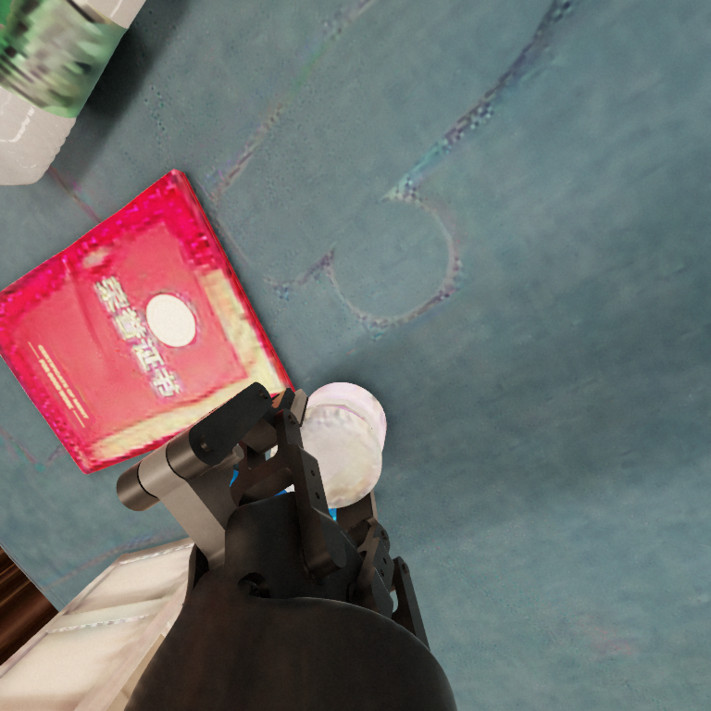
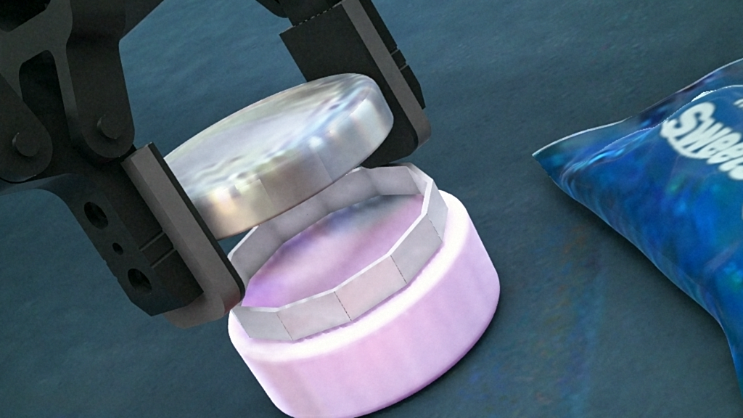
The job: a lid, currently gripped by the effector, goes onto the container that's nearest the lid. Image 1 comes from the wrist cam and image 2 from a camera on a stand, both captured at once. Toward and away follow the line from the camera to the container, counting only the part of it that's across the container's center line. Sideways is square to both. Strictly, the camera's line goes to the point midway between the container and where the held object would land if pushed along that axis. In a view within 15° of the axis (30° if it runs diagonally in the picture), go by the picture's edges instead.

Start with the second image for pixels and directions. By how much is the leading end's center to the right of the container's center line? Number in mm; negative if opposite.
-4
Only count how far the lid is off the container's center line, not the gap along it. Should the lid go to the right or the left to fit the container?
It should go to the right.
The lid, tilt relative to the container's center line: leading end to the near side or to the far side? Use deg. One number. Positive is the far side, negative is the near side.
-8
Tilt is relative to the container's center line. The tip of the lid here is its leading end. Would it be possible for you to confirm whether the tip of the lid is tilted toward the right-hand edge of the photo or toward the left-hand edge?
It is tilted toward the left-hand edge.
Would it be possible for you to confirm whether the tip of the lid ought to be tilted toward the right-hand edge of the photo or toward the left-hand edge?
It ought to be tilted toward the right-hand edge.
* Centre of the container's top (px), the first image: [334, 443]
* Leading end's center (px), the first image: [327, 453]
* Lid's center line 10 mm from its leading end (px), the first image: [324, 465]
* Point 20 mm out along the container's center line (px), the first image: [325, 462]
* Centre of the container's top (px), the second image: [324, 234]
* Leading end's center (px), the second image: [269, 179]
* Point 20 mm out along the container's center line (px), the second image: [282, 162]
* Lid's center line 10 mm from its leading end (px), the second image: [248, 139]
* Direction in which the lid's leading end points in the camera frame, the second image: [0.44, 0.85, 0.29]
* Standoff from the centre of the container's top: 18 mm
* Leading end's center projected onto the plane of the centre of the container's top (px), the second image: [307, 243]
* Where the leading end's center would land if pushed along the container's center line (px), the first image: [335, 437]
